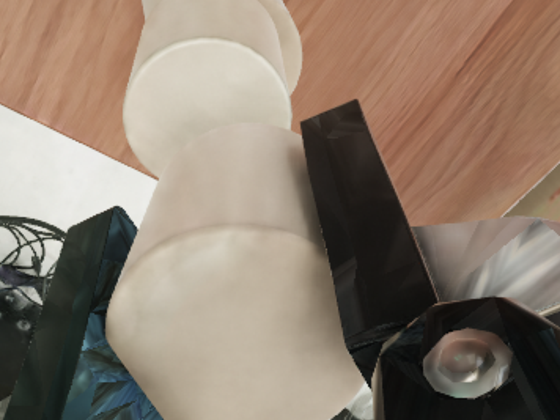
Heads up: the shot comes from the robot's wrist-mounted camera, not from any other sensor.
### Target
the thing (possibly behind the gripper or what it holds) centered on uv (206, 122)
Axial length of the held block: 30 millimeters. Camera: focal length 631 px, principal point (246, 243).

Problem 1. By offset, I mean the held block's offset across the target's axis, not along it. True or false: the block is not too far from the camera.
False
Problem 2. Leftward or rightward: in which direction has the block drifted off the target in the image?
Rightward
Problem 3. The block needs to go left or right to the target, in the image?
Left
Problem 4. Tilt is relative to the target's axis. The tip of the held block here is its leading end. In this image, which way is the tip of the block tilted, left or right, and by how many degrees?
Right, 4 degrees
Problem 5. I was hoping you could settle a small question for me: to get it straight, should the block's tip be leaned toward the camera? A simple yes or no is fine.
Yes
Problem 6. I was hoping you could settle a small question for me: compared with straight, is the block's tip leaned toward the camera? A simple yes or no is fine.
No
